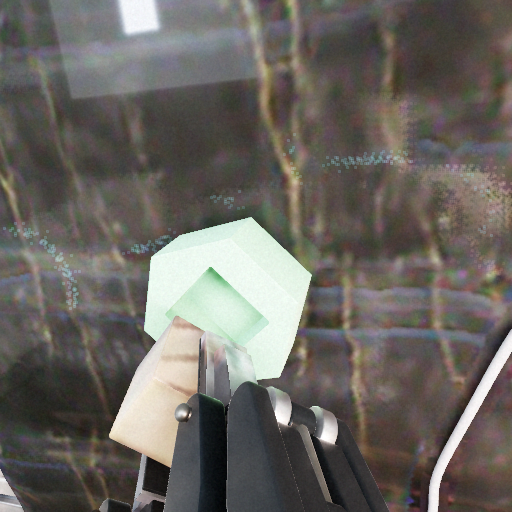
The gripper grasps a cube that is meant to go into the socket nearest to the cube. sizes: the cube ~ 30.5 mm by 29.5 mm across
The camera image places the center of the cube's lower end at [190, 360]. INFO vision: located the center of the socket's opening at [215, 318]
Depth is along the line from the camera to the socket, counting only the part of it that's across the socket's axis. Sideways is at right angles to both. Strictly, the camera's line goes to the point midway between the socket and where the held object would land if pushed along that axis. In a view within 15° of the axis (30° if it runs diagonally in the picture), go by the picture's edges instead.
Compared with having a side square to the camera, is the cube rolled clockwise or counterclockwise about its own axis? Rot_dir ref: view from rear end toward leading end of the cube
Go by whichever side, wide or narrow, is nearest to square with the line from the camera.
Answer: clockwise
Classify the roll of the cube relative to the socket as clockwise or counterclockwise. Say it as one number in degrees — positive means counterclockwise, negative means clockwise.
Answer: 6
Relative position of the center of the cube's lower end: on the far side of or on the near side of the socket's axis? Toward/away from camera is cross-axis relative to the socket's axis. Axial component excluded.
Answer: far side
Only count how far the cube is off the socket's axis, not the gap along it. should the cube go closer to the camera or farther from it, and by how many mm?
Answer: closer to the camera, 5.6 mm
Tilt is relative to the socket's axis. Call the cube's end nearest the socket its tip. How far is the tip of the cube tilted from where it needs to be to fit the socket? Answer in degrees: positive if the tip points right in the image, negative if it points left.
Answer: -14°
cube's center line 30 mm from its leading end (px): [173, 420]
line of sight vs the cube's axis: 40°
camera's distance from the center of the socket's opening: 19.6 cm
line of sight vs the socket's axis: 37°
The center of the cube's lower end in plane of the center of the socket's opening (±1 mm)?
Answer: no
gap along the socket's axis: 0.0229 m
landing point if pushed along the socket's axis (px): [212, 329]
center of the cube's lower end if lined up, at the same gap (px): [192, 348]
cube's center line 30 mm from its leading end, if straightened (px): [151, 413]
